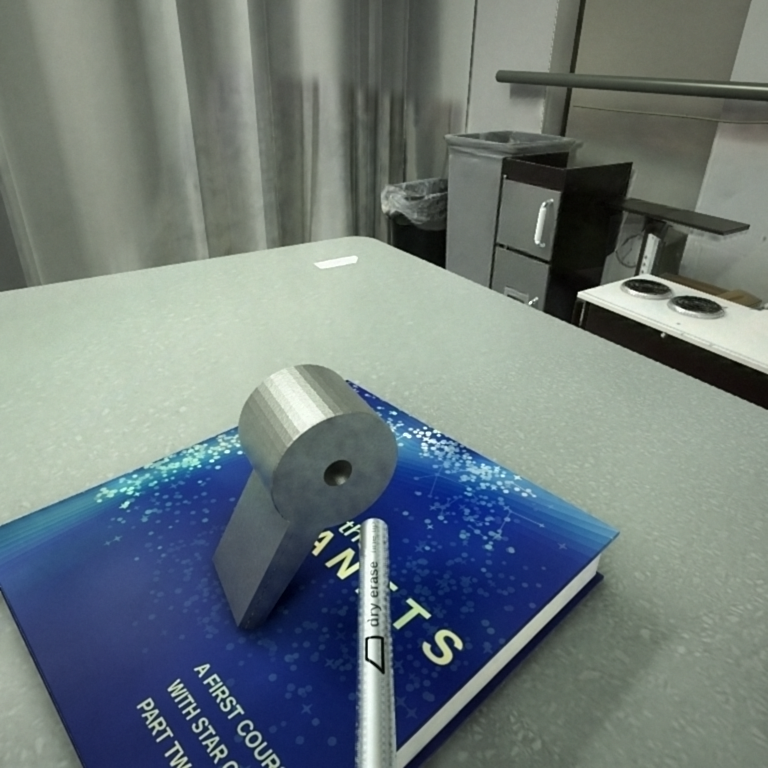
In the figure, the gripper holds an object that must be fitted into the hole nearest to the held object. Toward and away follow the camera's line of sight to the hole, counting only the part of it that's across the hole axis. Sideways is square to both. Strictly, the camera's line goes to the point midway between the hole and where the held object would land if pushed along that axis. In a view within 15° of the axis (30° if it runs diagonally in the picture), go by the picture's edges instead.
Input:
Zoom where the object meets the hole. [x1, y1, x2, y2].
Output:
[250, 390, 460, 600]
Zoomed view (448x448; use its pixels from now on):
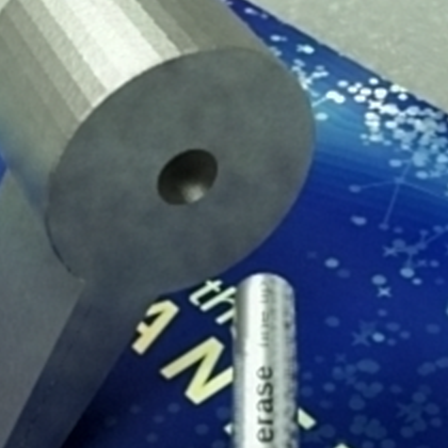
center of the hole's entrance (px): (187, 177)
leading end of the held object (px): (263, 293)
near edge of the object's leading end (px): (251, 273)
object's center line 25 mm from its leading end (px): (265, 415)
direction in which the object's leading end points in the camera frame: [-0.02, -0.50, 0.87]
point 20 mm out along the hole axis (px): (237, 244)
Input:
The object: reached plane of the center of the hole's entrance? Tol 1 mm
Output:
no
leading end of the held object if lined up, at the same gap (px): (258, 272)
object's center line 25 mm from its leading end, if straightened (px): (341, 399)
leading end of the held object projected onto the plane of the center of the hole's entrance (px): (193, 198)
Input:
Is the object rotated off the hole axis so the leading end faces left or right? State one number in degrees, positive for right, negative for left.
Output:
24
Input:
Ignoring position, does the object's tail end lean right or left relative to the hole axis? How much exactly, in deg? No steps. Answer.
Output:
left, 24°
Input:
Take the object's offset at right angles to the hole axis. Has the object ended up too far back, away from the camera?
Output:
Yes
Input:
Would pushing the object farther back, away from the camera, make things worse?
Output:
Yes
